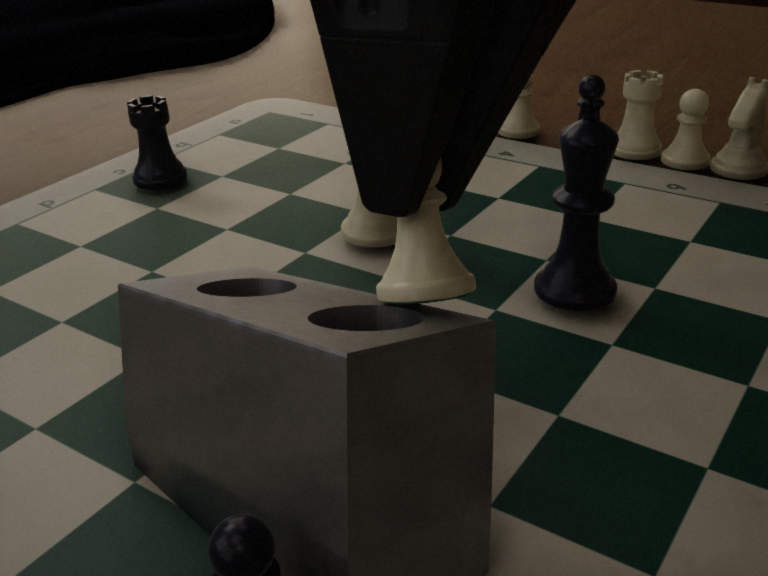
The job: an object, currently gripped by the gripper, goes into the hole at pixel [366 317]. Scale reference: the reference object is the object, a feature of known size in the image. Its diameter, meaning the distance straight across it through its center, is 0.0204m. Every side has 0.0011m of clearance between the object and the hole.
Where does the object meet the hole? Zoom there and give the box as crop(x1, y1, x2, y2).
crop(190, 0, 600, 410)
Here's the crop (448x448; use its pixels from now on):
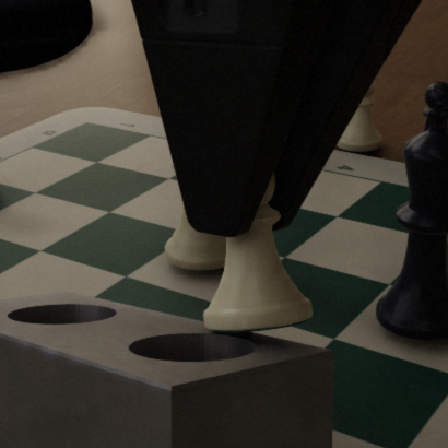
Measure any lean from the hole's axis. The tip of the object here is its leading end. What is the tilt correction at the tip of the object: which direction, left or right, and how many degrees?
Left, 6°
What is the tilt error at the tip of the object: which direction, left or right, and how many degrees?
Right, 6°
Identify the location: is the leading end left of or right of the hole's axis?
Right
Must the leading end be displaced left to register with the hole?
Yes
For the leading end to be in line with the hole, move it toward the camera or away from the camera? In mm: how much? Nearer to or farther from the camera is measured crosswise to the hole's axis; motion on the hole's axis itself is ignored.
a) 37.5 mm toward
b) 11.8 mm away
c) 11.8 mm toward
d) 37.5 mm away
c
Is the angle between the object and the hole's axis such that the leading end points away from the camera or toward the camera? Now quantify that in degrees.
Toward, 4 deg
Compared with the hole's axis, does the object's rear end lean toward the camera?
No
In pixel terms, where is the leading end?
(258, 324)
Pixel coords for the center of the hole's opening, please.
(192, 346)
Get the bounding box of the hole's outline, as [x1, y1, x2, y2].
[128, 333, 256, 361]
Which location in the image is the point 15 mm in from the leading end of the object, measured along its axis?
(250, 245)
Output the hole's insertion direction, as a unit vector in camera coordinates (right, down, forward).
[0.00, 0.98, 0.19]
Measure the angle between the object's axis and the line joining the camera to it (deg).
83 deg
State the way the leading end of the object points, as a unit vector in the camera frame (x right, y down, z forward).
[0.11, 0.99, 0.11]
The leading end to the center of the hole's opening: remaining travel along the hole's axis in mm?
1.7 mm
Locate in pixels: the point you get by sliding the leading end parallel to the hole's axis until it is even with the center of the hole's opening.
(258, 333)
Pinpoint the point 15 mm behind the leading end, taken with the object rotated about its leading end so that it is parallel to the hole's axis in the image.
(259, 245)
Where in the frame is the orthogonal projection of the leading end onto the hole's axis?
(192, 337)
